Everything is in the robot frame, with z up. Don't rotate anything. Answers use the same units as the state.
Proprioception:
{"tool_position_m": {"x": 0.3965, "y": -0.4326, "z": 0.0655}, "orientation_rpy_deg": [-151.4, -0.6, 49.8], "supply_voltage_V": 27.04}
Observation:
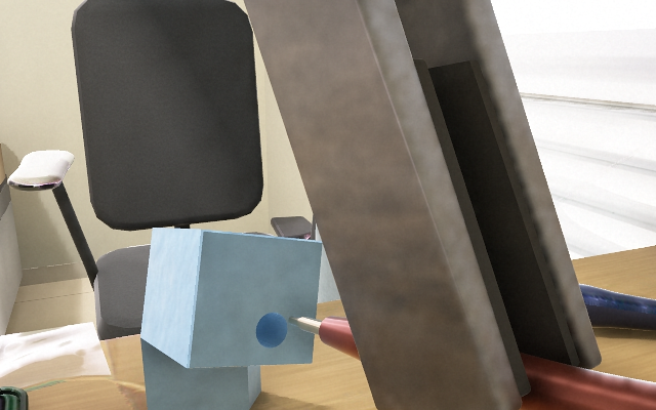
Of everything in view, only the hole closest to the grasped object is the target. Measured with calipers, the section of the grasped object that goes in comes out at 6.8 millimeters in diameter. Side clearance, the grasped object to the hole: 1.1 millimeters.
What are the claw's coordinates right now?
{"x": 0.3965, "y": -0.4326, "z": 0.0655}
